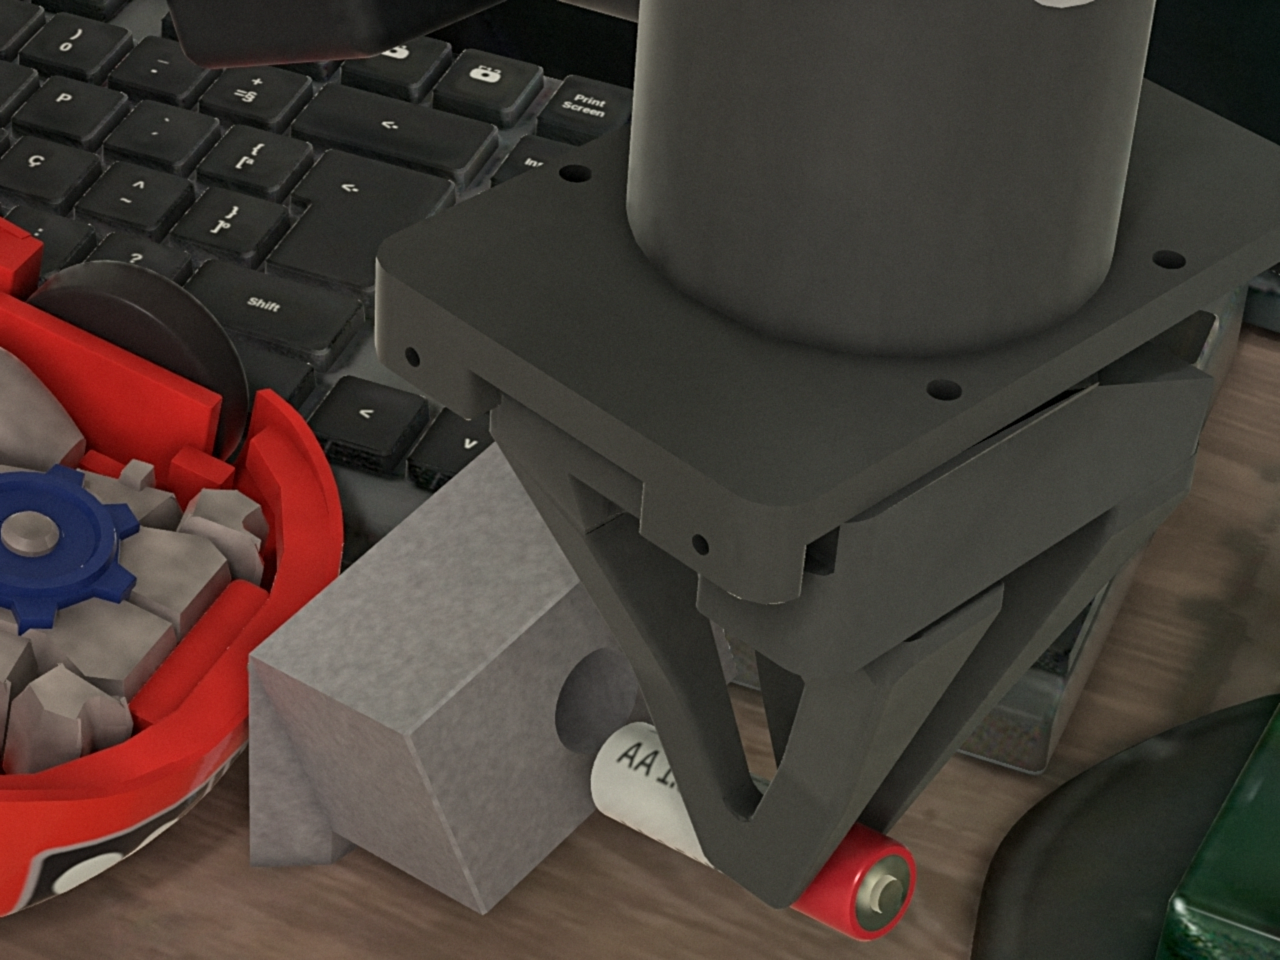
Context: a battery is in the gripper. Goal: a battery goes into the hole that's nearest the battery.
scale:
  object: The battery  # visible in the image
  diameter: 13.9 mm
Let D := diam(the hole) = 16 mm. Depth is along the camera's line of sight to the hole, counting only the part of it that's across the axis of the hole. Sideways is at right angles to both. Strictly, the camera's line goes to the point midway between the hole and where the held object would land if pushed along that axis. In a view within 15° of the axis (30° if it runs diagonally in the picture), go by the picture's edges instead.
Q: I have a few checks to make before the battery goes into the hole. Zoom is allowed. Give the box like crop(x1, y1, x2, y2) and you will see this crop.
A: crop(400, 500, 850, 950)
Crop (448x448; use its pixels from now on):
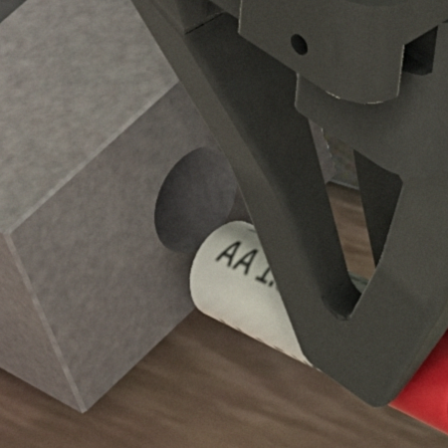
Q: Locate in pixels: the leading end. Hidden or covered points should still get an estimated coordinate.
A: (222, 266)
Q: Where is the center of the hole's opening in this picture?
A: (195, 199)
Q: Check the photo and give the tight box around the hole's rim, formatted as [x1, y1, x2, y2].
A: [154, 146, 236, 253]
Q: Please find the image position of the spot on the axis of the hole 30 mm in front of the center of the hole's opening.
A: (346, 272)
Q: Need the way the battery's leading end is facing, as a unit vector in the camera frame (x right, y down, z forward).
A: [-0.70, -0.28, 0.66]
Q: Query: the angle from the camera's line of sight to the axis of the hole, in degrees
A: 50 degrees
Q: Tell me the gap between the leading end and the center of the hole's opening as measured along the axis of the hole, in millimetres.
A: 8.4 mm
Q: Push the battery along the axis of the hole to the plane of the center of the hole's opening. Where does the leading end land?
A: (182, 246)
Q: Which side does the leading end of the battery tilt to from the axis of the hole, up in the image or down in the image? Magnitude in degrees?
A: Down, 1 degree
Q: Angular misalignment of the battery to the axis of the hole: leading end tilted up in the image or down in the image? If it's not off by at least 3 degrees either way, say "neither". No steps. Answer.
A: neither
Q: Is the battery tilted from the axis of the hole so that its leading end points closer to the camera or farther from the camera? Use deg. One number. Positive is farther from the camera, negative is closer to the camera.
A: 0
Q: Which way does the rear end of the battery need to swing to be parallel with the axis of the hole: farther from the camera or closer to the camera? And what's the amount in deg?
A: 0 degrees
